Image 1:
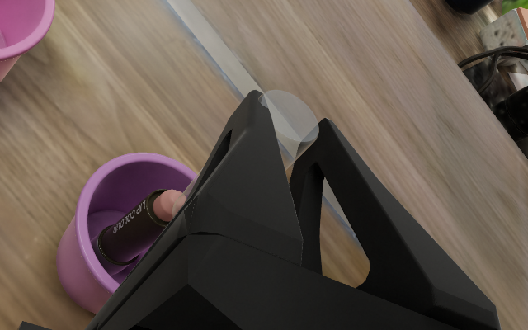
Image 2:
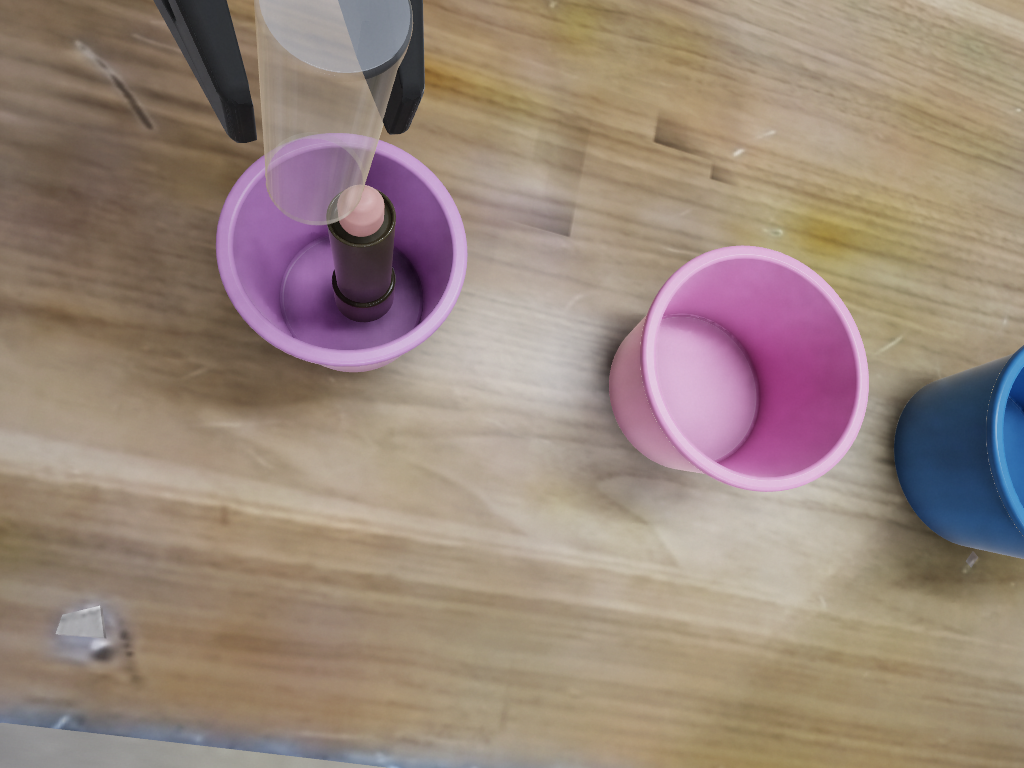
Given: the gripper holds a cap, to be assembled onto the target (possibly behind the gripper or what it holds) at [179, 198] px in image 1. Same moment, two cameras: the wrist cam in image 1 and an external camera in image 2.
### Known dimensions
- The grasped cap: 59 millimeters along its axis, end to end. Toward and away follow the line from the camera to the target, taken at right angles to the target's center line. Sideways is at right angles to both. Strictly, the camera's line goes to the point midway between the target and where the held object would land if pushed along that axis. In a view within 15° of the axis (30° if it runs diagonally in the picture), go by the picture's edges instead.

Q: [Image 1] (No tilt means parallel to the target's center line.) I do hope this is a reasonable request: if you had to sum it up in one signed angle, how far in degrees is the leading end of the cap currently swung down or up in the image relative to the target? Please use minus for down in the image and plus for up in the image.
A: -9°
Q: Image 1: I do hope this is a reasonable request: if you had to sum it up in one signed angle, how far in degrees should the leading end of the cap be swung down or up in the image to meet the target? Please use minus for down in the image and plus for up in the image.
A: +9°
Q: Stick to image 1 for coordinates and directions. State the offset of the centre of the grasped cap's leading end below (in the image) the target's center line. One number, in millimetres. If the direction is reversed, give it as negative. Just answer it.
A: +9.5
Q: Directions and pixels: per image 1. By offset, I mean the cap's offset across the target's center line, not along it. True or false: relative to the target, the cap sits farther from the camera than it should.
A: True
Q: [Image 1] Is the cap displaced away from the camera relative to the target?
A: Yes
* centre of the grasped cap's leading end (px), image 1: [199, 217]
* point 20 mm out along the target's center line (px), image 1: [208, 176]
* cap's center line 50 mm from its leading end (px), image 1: [275, 135]
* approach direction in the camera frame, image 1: [-0.58, 0.40, 0.71]
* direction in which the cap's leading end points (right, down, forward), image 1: [-0.51, 0.54, 0.67]
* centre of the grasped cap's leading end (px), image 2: [315, 181]
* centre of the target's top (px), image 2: [360, 197]
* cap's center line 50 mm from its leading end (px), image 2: [327, 49]
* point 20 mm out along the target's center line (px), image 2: [357, 149]
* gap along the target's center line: 1.7 mm
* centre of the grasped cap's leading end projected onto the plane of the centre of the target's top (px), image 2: [316, 185]
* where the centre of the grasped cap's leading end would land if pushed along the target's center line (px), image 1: [196, 219]
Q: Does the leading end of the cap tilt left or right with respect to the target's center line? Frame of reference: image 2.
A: left
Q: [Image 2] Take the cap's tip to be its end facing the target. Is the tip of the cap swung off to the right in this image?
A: No.
